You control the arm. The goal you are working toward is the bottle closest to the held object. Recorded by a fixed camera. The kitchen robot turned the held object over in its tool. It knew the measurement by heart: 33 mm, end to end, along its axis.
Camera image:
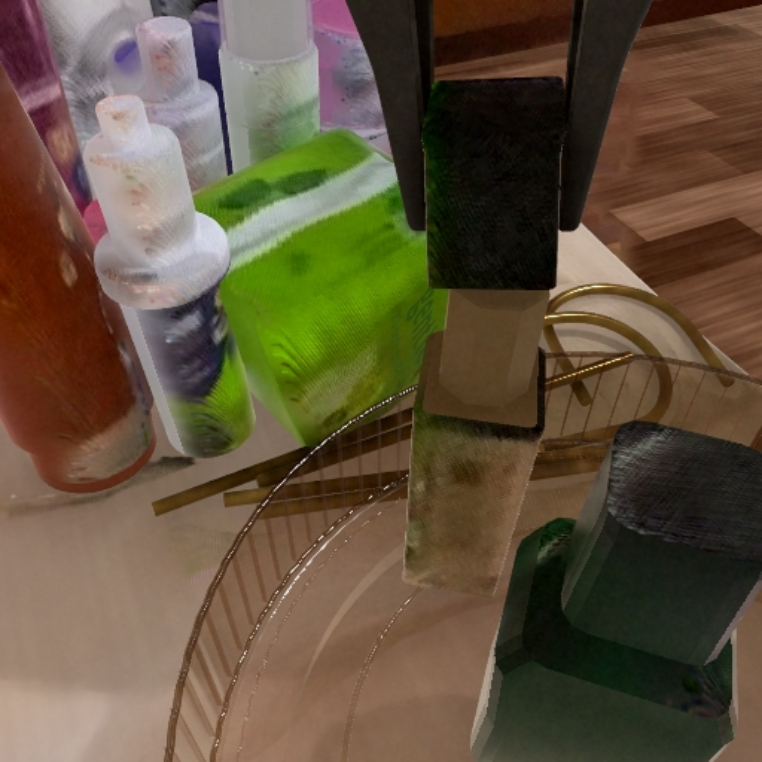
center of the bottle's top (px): (499, 279)
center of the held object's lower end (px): (493, 247)
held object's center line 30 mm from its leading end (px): (494, 122)
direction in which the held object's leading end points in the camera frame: [0.10, 0.71, 0.70]
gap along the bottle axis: 0.4 cm
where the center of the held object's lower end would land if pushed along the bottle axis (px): (491, 260)
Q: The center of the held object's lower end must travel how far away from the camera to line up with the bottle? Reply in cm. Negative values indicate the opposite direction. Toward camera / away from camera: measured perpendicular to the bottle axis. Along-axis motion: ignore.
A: -0.7
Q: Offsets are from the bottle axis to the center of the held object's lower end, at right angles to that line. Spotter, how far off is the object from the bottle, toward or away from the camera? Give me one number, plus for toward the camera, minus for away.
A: -7 mm
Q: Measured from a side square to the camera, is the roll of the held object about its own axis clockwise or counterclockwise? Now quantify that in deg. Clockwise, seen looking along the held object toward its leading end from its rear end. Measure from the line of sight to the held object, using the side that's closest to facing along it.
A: clockwise, 2 degrees
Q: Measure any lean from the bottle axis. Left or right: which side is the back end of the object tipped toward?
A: Left
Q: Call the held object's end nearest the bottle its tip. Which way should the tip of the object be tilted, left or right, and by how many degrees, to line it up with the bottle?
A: Left, 7 degrees
